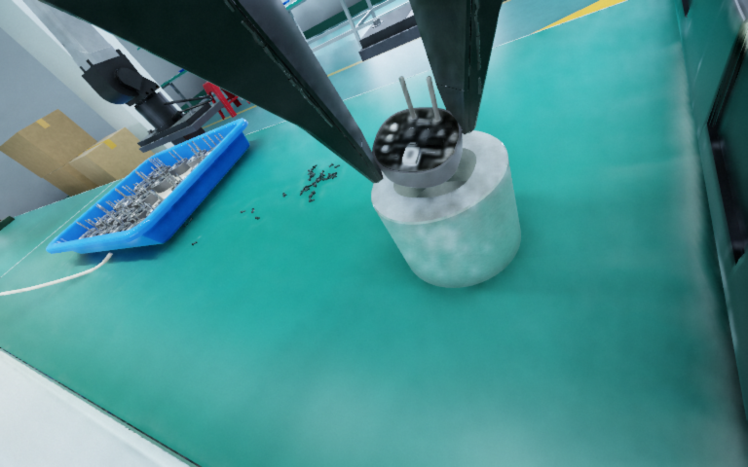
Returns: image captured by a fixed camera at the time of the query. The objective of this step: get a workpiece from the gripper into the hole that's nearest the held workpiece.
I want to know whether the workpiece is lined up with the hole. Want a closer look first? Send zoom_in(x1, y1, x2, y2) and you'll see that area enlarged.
zoom_in(340, 50, 530, 240)
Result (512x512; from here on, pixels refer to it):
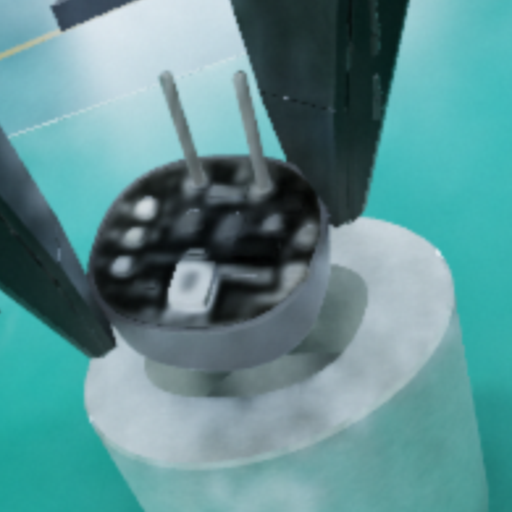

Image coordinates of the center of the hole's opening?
[250, 327]

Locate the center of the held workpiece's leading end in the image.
[220, 292]

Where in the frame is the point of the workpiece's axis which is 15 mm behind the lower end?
[192, 212]

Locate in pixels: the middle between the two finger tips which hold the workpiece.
[233, 295]

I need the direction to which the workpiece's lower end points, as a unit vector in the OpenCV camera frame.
[0.34, 0.36, 0.87]

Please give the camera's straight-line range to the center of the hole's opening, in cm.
10.6 cm

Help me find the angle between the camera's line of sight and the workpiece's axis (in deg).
37

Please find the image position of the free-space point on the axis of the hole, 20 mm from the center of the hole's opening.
[197, 187]

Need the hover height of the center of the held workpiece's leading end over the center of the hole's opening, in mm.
5.1

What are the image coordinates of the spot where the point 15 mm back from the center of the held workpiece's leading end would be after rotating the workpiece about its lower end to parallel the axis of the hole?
[177, 186]

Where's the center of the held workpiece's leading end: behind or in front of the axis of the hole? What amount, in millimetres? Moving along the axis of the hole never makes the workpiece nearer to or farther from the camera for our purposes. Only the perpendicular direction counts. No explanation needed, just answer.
2.4 mm behind

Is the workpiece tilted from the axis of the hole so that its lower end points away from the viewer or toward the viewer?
Away

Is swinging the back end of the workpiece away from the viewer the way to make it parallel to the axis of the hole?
Yes

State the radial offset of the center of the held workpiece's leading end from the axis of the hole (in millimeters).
3.0
